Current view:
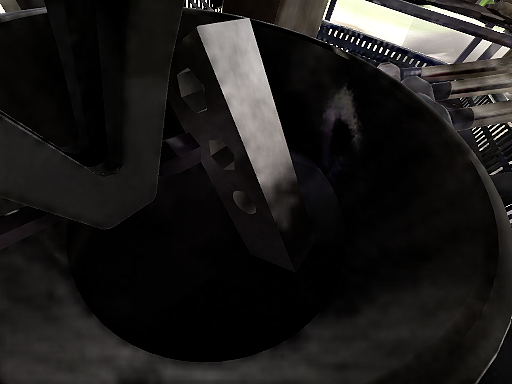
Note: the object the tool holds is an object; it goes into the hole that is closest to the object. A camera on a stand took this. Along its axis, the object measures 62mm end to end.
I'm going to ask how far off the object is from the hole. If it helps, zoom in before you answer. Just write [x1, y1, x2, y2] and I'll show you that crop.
[150, 80, 260, 190]
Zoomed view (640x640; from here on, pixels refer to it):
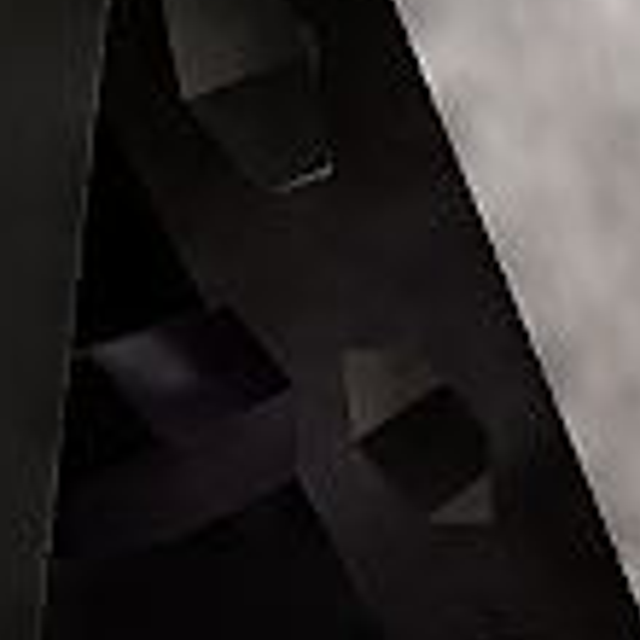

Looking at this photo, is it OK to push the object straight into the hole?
Not yet. Swing the object's rear end 4.9° toward the bottom of the picture and 6.1° to the far side, pivoting on its leading end. Move the object 8.0 mm toward the bottom of the picture. Then slide it straight in.

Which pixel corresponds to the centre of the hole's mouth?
x=417, y=437

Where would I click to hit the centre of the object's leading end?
x=233, y=396

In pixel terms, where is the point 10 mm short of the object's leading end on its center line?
x=87, y=461

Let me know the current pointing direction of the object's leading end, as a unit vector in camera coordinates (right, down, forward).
[0.56, -0.49, 0.67]

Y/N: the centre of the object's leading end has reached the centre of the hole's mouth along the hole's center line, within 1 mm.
no

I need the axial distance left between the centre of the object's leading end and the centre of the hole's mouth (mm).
9.5 mm

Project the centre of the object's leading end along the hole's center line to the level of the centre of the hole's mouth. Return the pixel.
x=348, y=328

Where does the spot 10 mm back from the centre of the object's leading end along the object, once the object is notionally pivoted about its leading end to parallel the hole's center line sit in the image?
x=90, y=480
